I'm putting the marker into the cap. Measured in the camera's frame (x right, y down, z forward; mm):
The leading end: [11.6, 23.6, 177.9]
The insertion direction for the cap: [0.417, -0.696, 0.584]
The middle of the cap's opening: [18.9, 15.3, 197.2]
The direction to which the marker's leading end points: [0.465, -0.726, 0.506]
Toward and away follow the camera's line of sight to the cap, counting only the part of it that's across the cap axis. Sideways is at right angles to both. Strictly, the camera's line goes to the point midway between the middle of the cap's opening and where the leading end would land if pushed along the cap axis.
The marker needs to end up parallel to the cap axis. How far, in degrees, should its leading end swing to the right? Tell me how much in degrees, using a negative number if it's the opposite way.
-2
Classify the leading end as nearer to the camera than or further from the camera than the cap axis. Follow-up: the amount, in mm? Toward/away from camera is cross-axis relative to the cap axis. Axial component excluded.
9.5 mm nearer
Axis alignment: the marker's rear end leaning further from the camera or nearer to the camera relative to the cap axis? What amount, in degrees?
5° further
